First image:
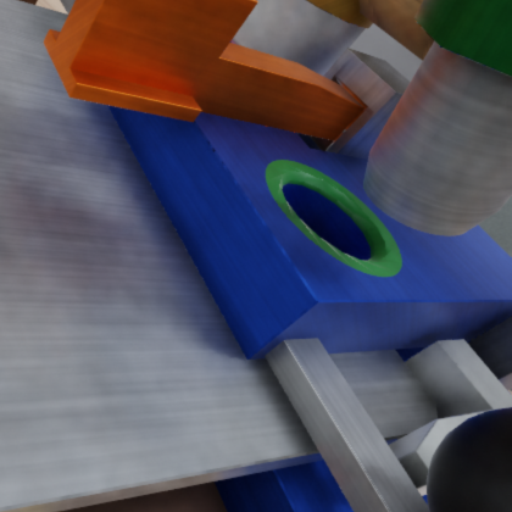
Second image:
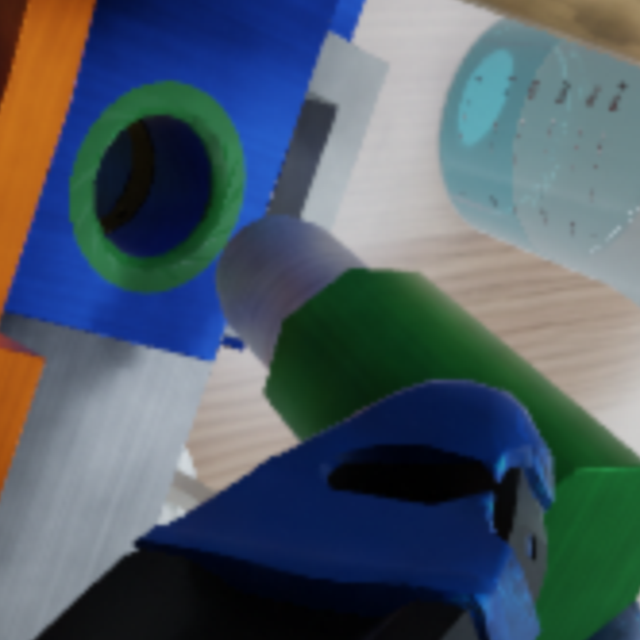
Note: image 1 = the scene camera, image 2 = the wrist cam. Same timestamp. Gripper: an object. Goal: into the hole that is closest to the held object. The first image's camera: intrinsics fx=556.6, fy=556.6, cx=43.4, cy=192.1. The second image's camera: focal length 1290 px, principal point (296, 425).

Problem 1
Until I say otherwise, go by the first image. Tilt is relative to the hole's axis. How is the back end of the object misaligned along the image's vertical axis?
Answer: Tilted up
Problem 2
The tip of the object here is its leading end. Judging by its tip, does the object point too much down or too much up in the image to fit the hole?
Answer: down
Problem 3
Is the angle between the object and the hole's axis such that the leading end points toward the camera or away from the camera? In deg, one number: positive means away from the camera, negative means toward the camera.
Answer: 9.9
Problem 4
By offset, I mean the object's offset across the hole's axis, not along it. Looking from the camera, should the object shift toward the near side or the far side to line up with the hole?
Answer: Far side
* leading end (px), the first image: (414, 203)
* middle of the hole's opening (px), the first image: (332, 213)
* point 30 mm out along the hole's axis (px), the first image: (483, 71)
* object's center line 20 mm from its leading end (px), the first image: (501, 78)
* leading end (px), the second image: (266, 266)
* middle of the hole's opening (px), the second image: (161, 190)
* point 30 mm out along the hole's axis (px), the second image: (317, 243)
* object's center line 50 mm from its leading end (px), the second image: (486, 487)
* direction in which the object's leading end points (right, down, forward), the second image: [-0.45, -0.52, 0.73]
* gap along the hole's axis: 12.6 mm
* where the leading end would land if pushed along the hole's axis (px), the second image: (206, 244)
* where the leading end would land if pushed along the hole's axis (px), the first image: (350, 257)
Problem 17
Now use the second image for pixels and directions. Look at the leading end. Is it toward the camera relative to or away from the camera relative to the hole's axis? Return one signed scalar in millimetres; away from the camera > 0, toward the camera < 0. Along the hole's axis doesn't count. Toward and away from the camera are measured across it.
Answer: 9.8
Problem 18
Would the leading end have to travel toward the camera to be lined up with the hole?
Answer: yes
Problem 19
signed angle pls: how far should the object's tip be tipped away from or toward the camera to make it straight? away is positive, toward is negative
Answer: -7.9°
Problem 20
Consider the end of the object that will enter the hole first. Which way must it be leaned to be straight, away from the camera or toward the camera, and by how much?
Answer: Toward the camera, 7.9°
